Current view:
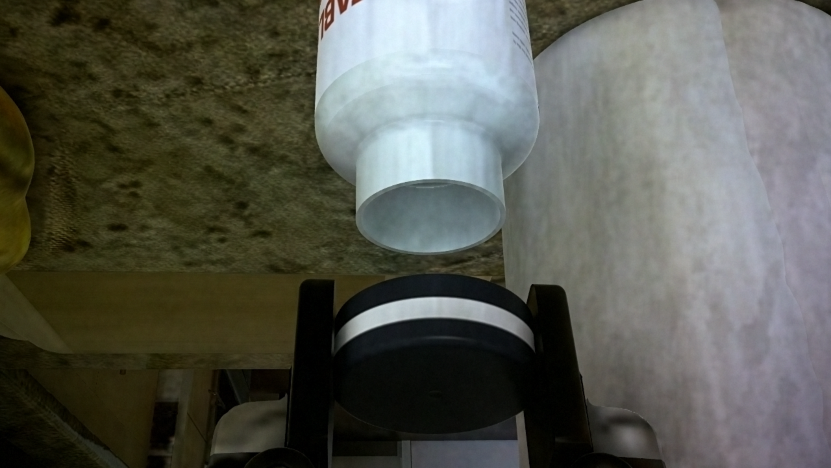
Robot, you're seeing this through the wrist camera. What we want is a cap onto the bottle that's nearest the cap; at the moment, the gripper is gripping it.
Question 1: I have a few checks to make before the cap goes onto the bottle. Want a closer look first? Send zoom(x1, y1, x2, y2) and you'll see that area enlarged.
zoom(200, 78, 590, 468)
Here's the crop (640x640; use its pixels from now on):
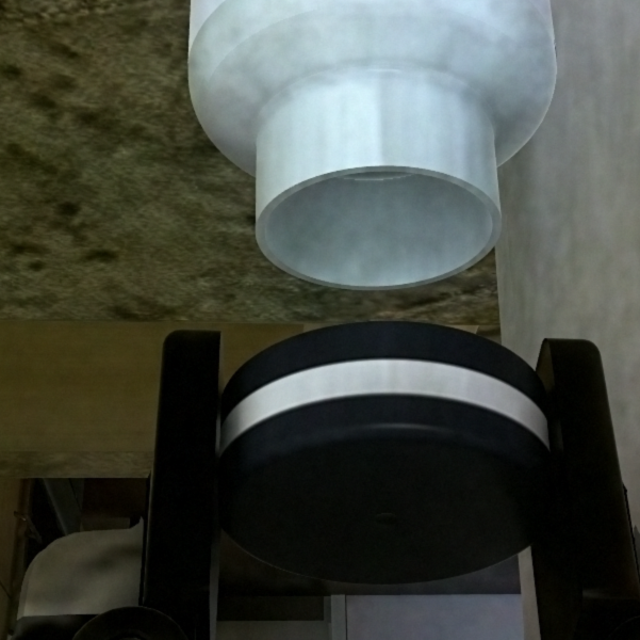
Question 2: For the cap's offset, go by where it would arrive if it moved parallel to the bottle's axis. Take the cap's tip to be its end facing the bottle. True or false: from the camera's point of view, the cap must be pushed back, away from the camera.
False
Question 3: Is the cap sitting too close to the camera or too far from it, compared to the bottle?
Too far
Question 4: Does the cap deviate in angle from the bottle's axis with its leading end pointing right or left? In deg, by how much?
Right, 1°
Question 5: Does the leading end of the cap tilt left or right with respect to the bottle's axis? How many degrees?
Right, 1°
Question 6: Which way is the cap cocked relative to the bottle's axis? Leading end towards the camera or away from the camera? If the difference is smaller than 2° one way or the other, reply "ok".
Away
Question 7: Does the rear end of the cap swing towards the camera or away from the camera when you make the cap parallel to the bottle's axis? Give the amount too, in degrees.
Away, 8°
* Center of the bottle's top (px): [378, 233]
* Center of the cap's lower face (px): [383, 410]
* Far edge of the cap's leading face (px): [386, 486]
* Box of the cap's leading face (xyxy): [219, 317, 547, 486]
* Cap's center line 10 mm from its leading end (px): [385, 484]
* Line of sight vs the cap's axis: 59°
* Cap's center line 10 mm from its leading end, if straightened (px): [386, 489]
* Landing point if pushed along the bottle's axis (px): [376, 245]
